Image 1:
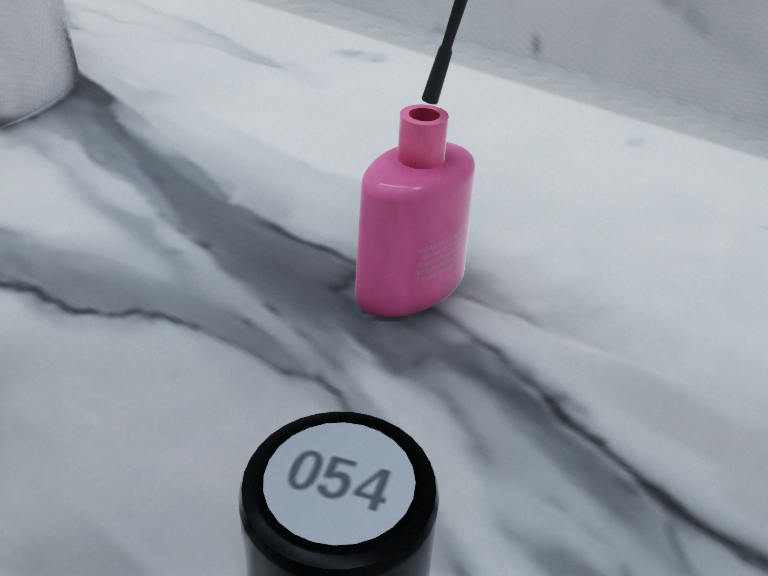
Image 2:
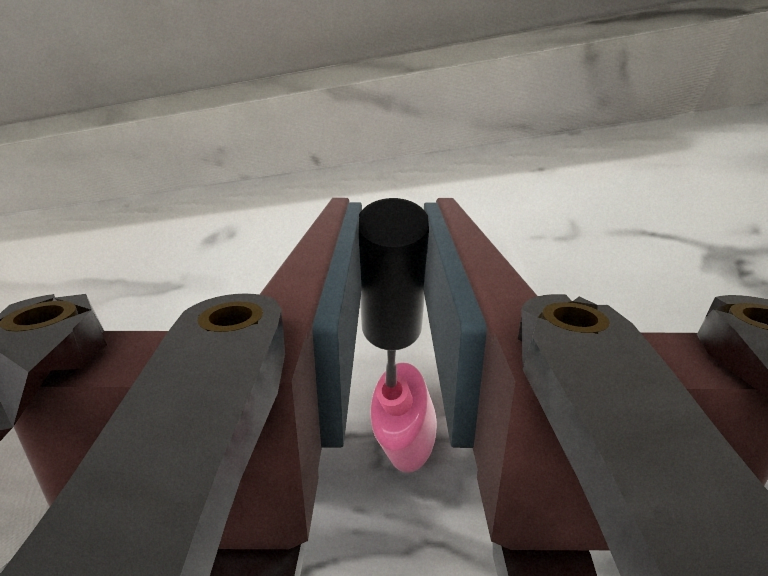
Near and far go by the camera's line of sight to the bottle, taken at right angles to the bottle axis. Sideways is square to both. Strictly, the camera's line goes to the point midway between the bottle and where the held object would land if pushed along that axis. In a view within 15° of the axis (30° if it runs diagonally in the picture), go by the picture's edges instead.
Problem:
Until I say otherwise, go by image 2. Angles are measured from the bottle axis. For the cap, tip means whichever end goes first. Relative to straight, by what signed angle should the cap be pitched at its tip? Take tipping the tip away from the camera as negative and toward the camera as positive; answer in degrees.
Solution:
-2°

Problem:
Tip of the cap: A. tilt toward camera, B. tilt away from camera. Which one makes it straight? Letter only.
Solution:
B

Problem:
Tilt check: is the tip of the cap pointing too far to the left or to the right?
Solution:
left

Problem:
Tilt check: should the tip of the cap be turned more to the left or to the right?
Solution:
right

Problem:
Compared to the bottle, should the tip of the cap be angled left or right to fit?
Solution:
Right.

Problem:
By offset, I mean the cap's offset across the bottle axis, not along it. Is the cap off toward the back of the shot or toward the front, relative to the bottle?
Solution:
Toward the back

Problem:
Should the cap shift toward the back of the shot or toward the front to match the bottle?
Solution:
Toward the front

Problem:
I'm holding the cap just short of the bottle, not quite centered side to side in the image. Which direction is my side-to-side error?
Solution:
Rightward.
